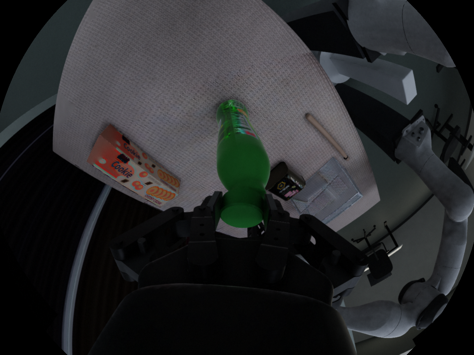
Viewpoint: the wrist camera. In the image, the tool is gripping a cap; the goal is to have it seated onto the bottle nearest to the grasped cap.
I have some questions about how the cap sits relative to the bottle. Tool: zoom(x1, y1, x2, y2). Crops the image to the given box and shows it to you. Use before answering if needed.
zoom(170, 150, 270, 250)
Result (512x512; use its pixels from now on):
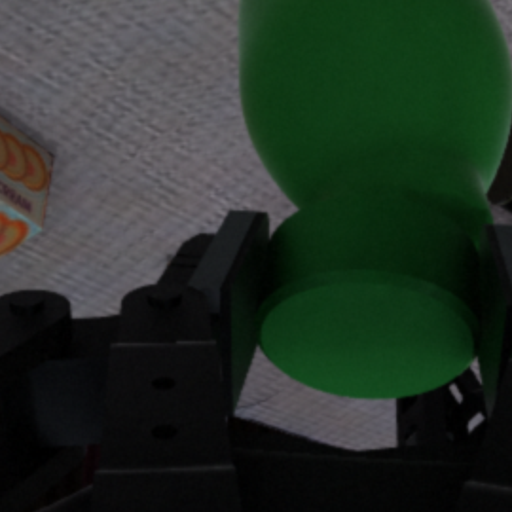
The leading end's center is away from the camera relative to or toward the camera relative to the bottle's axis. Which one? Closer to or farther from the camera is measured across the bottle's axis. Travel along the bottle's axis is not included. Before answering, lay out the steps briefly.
Leading end at (372, 268), bottle at (412, 254)
Gap along the axis ≈ 5.6 mm
Pushed straight on, it lands at (368, 245)
Its miss has a component of 17.2 px toward the camera
Scale that way ≈ 3.33 px/mm
Offset = 17.2 / 3.33 = 5.2 mm
So: Toward
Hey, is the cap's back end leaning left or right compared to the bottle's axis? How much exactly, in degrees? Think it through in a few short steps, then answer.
Leading end at (372, 268)
10 mm back along its center line: (369, 311)
If it were straight, that would be at (379, 310)
The difference has a component of 10.1 px left
At about 5.6 px/mm, that's 10.1 / 5.6 = 1.8 mm
Its back end leans asin(1.8 / 10) = 10° that way, so its leading end points right
So: Left, 10 deg
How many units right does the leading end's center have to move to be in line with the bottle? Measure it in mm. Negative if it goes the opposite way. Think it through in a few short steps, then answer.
Leading end at (372, 268), bottle at (412, 254)
Gap along the axis ≈ 5.6 mm
Pushed straight on, it lands at (368, 245)
Its miss has a component of 41.8 px left
Scale that way ≈ 5.2 px/mm
Offset = 41.8 / 5.2 = 8.0 mm
So: 8.0
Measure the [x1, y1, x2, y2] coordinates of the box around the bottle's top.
[328, 194, 495, 306]
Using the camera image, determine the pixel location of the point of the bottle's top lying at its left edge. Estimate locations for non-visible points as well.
(328, 270)
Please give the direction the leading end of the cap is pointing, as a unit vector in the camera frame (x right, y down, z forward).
[0.08, -0.69, 0.72]
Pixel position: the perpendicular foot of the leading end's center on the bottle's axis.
(417, 277)
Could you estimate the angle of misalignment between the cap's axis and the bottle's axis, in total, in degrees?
10 deg
